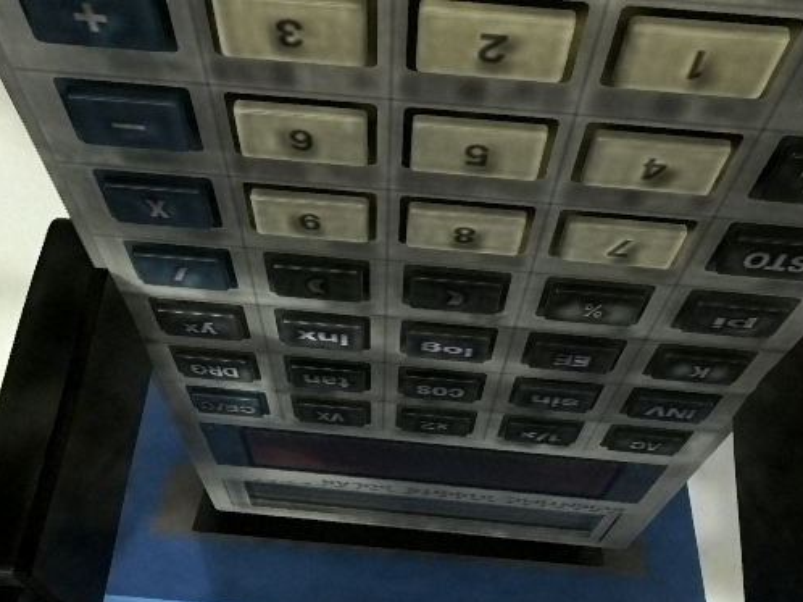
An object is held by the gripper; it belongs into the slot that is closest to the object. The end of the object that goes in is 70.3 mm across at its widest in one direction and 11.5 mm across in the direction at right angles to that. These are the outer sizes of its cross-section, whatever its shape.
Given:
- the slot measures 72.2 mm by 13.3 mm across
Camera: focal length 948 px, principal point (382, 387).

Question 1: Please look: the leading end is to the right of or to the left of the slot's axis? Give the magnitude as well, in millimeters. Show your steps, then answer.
Leading end at (421, 499), slot at (399, 516)
Gap along the axis ≈ 6.4 mm
Pushed straight in, it lands at (419, 519)
Its miss has a component of 19.5 px to the right
Scale that way ≈ 5.61 px/mm
Offset = 19.5 / 5.61 = 3.5 mm
Answer: 3.5 mm right
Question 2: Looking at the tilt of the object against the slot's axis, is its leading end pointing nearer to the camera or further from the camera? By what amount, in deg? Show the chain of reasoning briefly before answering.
If it were straight, the object would be seen about 34° from end-on
It's seen about 18° from end-on
Its rear end leans 34 - 18 = 16° nearer to the camera, so its leading end points further from the camera
Answer: 16° further
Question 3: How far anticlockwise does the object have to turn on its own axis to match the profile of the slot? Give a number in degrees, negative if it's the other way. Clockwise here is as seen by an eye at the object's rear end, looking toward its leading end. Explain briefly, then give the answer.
Across its leading end, its midline runs from (221, 480) to (625, 519)
Matched to the slot, that would run from (220, 483) to (625, 516)
So it's rolled about 1° clockwise
Answer: 1
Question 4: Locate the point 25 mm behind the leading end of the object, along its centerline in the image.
(429, 447)
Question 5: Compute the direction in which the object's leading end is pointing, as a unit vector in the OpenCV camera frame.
[-0.01, 0.42, 0.91]
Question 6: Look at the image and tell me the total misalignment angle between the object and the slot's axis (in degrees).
15
